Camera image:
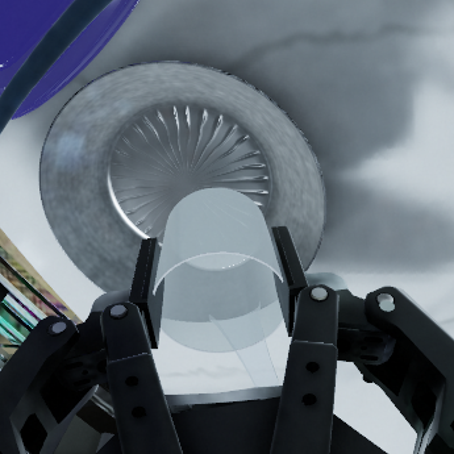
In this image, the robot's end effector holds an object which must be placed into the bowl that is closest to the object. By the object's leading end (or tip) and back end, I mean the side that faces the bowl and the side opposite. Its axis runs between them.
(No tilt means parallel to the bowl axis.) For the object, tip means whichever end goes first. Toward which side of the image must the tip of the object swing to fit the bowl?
Right

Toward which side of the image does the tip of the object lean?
Left

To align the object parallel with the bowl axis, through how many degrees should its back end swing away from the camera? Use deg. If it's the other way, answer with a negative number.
4

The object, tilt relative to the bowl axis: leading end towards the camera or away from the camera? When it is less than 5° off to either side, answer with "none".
none
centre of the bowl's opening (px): [172, 213]
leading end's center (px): [215, 231]
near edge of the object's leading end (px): [232, 188]
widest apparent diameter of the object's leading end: 99 px
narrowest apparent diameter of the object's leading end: 83 px
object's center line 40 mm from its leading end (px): [219, 292]
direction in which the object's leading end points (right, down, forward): [-0.04, -0.51, 0.86]
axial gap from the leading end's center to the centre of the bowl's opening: 4 mm
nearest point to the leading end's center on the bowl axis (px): [170, 218]
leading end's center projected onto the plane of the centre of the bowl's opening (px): [217, 226]
